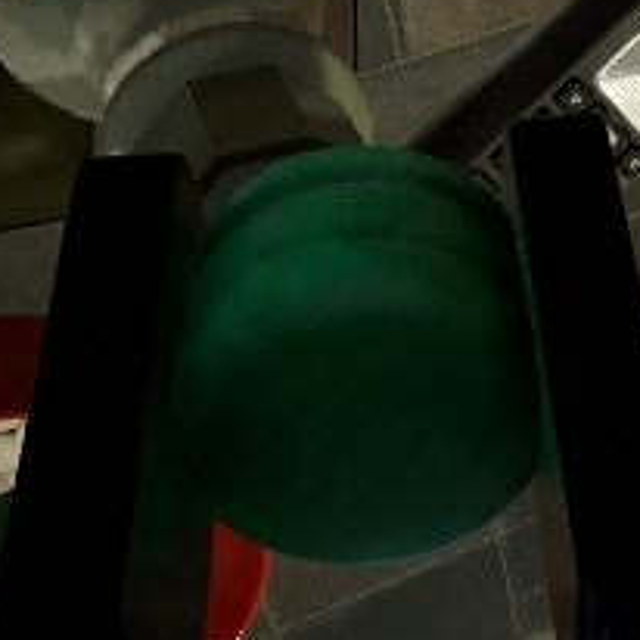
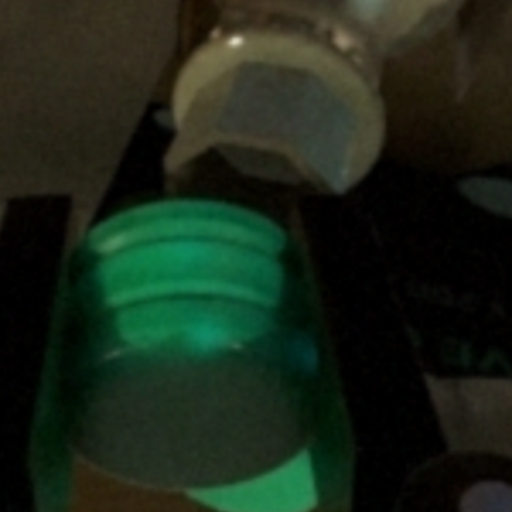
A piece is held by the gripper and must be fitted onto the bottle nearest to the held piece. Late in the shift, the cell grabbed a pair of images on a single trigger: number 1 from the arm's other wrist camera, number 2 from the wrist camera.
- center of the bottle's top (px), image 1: (280, 243)
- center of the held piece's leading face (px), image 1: (362, 284)
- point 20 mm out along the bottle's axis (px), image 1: (346, 400)
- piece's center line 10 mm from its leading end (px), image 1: (364, 371)
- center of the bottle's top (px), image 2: (247, 203)
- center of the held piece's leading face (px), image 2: (186, 282)
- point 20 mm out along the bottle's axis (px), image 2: (202, 344)
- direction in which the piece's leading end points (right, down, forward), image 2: [0.01, -0.64, 0.77]
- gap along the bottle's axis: 10.9 mm
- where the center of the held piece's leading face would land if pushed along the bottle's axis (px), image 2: (211, 211)
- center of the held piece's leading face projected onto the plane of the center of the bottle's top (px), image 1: (324, 208)
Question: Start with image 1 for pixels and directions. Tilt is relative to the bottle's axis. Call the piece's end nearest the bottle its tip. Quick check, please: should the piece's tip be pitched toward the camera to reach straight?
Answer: Yes
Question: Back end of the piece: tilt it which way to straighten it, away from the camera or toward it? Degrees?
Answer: Away from the camera, 5.5°
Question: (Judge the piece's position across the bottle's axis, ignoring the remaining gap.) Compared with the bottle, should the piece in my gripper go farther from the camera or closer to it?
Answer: It should go farther from the camera.
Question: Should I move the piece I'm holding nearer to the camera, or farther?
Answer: I should move it farther.
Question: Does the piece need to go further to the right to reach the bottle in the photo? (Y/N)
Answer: N
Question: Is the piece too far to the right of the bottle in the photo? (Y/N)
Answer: Y
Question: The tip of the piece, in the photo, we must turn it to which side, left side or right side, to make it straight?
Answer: left
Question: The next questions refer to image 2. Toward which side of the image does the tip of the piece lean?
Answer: Left
